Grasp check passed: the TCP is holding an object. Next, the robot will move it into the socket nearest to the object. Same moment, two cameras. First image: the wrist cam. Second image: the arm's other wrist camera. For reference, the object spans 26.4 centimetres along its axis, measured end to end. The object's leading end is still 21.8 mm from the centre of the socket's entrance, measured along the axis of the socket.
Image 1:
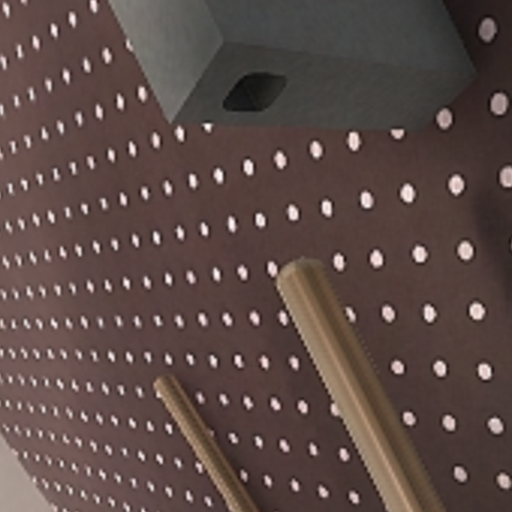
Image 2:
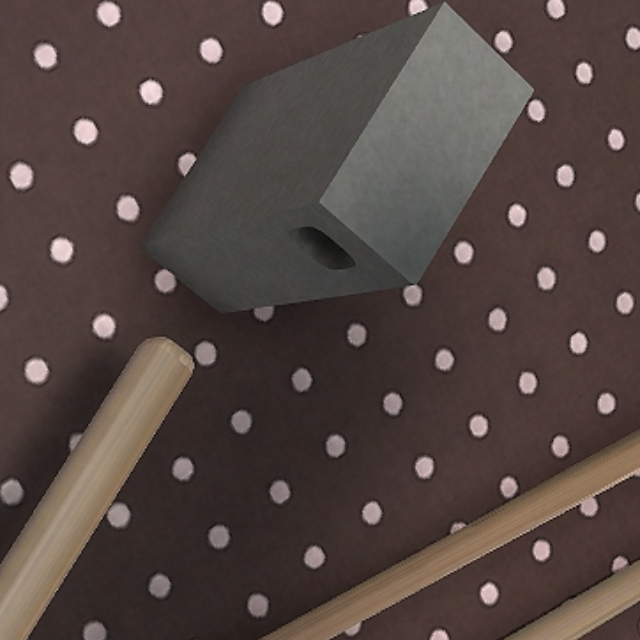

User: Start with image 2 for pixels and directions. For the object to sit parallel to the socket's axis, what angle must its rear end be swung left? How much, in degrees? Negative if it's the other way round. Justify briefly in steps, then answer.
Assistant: Leading end at [173, 346]
30 mm back along its center line: [42, 555]
If it were straight, that would be at [41, 554]
The difference has a component of 1.4 px right
At about 8.53 px/mm, that's 1.4 / 8.53 = 0.2 mm
Its rear end leans asin(0.2 / 30) = 0° that way
Final answer: 0

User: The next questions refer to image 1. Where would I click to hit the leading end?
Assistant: [295, 264]

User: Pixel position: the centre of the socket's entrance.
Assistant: [255, 93]

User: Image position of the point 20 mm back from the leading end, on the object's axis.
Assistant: [354, 384]

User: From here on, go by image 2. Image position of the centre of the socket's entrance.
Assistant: [321, 248]

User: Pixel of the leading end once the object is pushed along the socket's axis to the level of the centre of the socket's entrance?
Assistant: [264, 203]

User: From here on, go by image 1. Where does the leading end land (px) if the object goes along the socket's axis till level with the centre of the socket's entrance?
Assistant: [230, 133]
